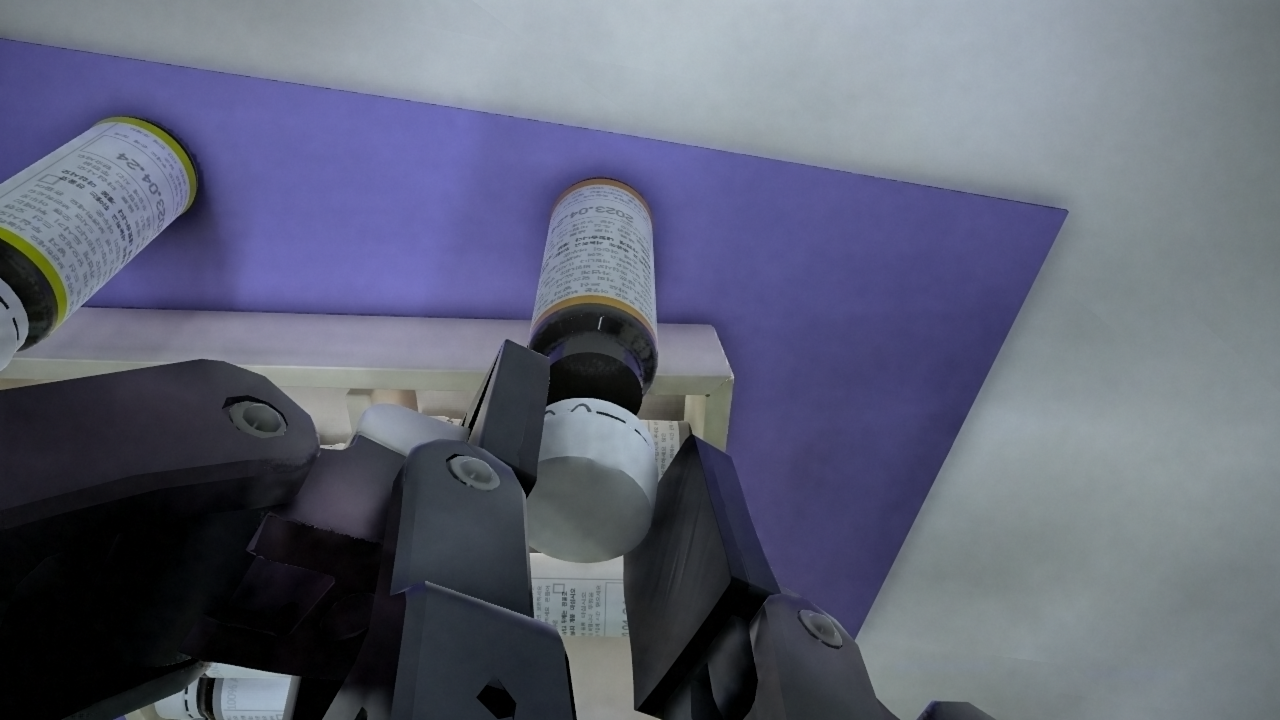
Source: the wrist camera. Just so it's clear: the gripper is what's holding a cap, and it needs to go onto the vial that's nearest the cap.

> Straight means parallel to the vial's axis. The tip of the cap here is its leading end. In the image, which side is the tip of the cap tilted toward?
Right
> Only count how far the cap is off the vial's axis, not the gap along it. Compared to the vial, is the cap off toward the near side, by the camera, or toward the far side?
Toward the near side, 2.3 mm.
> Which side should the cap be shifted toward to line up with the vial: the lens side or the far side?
the far side
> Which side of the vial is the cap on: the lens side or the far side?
the lens side
